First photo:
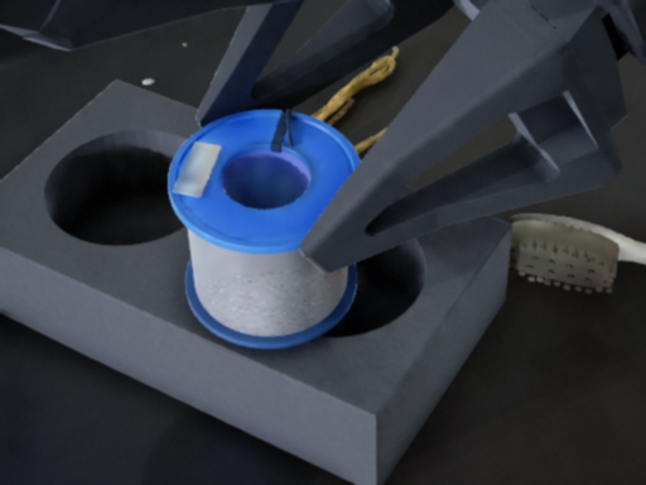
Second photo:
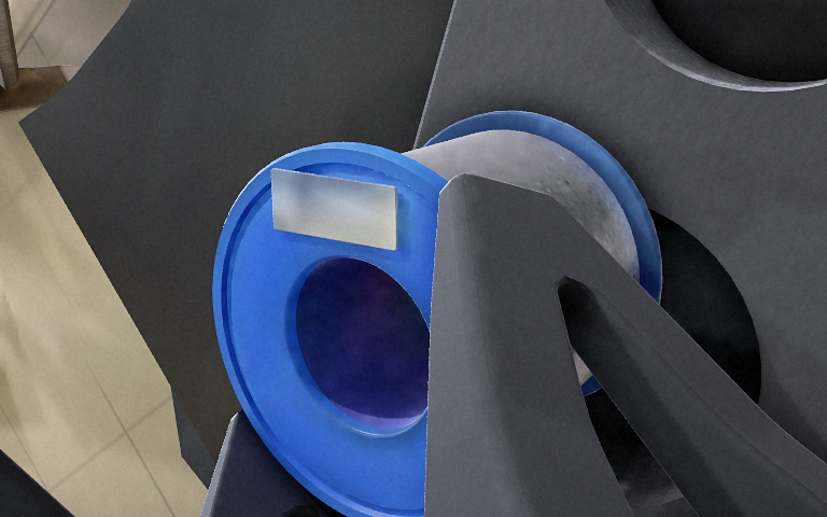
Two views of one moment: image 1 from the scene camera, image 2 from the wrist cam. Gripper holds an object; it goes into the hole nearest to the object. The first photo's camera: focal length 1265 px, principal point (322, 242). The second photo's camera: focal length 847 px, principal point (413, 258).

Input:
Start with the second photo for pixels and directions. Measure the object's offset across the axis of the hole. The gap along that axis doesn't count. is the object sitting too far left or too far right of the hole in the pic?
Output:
too far left

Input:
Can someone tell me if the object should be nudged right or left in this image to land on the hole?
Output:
It should be nudged right.

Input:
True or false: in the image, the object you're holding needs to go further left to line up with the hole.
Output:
False

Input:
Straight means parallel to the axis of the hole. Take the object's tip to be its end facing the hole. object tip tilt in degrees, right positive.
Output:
3.3

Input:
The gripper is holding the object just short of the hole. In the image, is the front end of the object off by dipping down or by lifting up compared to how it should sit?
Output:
up

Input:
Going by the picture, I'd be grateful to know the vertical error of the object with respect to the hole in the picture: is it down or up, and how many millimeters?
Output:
Up, 14.9 mm

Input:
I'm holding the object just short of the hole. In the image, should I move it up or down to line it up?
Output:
down

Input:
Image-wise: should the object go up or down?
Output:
Down
